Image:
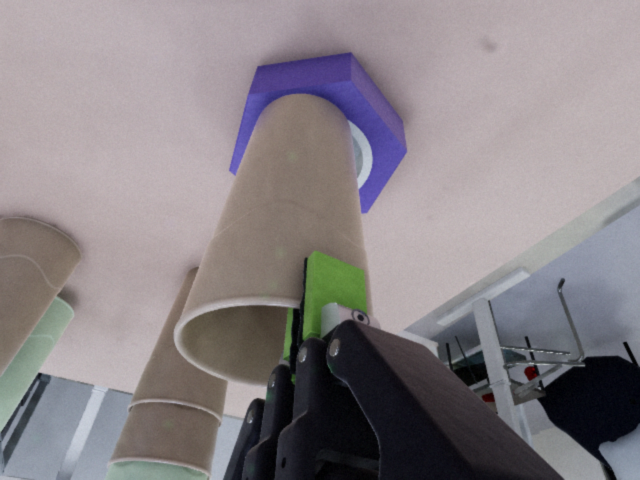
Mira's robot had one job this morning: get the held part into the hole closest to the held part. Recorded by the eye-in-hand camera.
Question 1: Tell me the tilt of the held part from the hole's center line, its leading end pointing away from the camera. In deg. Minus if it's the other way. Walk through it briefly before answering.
If it were straight, the held part would be seen about 34° from end-on
It's seen about 36° from end-on
Its rear end leans 36 - 34 = 2° away from the camera, so its leading end points toward the camera
Answer: -2
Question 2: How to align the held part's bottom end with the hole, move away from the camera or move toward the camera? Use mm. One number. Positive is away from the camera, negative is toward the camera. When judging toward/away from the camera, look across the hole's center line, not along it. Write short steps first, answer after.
Leading end at x=303, y=136, hole at x=314, y=161
Gap along the axis ≈ 1.2 mm
Pushed straight in, it lands at x=304, y=135
Its miss has a component of 25.1 px toward the camera
Scale that way ≈ 1.15 px/mm
Offset = 25.1 / 1.15 = 21.8 mm
Answer: 21.8
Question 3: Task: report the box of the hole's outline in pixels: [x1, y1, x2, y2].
[266, 119, 362, 197]
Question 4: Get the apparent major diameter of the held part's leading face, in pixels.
96 px
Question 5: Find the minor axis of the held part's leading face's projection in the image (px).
79 px
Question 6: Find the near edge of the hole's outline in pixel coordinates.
x=320, y=119
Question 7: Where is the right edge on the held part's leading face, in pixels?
x=350, y=142
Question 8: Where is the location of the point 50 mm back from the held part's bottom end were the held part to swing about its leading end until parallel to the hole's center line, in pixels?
x=297, y=183
